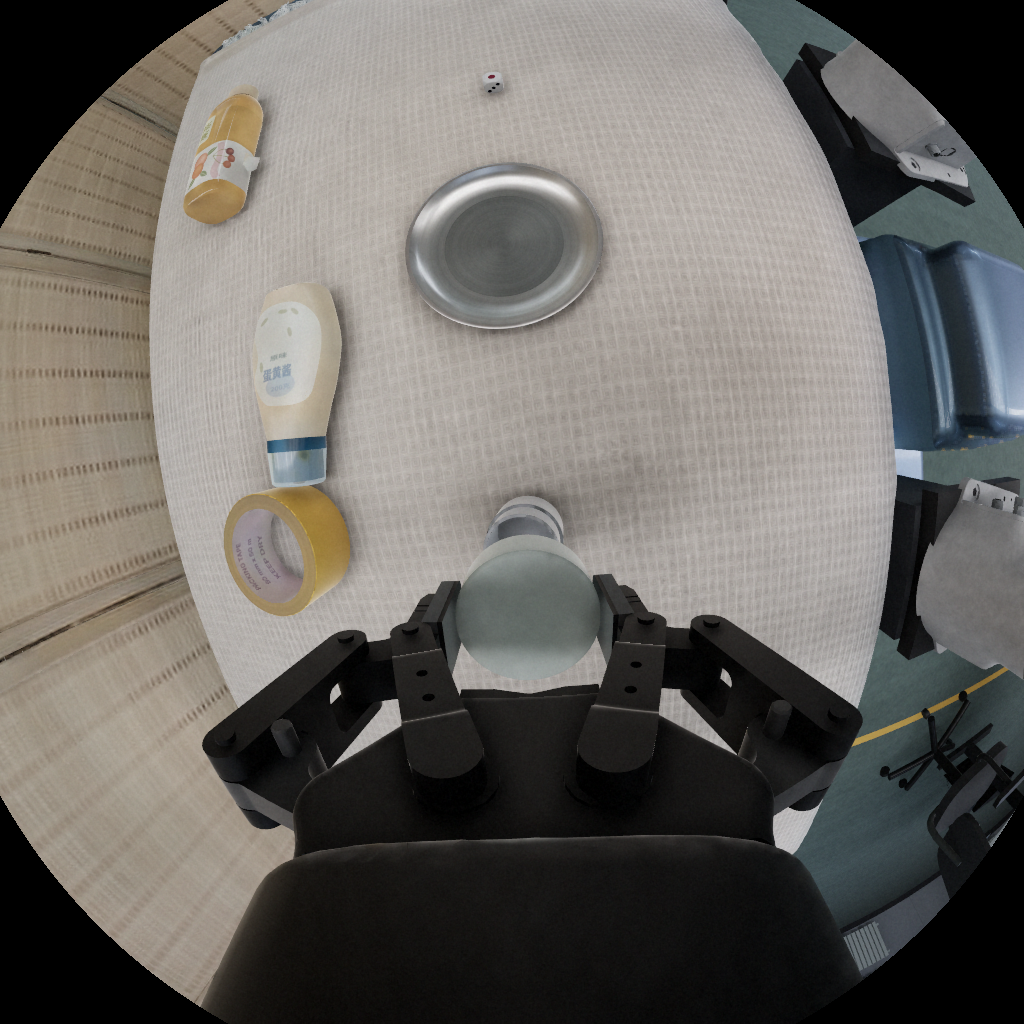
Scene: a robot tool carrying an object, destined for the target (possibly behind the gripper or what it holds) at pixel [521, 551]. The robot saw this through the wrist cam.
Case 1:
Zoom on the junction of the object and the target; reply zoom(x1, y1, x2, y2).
zoom(420, 450, 660, 690)
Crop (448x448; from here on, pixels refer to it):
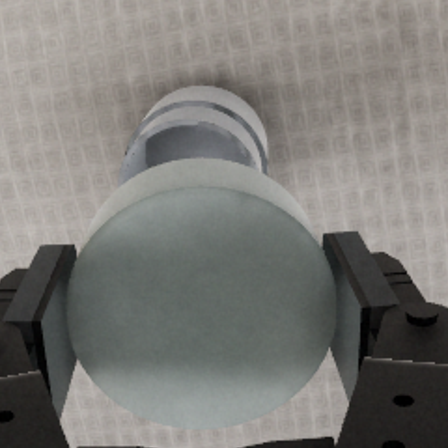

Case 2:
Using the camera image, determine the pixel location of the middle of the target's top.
(188, 190)

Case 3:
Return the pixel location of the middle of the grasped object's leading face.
(200, 273)

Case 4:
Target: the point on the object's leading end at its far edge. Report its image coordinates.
(171, 374)

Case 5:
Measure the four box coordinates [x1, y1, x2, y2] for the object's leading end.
[81, 158, 320, 376]

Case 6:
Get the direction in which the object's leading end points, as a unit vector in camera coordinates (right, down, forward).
[0.03, -0.19, 0.98]

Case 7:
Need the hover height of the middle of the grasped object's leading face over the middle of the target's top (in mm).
74 mm

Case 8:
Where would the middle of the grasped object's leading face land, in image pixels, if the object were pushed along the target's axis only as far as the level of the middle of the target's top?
(220, 176)

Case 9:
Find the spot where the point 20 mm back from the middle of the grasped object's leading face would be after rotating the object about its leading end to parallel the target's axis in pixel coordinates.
(191, 315)

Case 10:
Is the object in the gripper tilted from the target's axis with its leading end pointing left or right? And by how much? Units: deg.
Left, 5.1°

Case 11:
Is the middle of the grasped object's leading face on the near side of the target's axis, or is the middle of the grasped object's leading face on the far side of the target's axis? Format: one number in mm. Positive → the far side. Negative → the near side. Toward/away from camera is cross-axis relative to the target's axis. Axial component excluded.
-7

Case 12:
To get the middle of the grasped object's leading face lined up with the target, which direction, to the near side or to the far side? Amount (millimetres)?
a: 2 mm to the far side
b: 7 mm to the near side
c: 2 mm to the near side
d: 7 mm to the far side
d

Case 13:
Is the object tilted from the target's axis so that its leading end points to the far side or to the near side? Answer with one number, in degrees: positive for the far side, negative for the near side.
2.1

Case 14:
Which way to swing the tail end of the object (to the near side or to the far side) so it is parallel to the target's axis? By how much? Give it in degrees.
Far side, 2.1°

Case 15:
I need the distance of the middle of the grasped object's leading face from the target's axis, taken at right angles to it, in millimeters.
11 mm
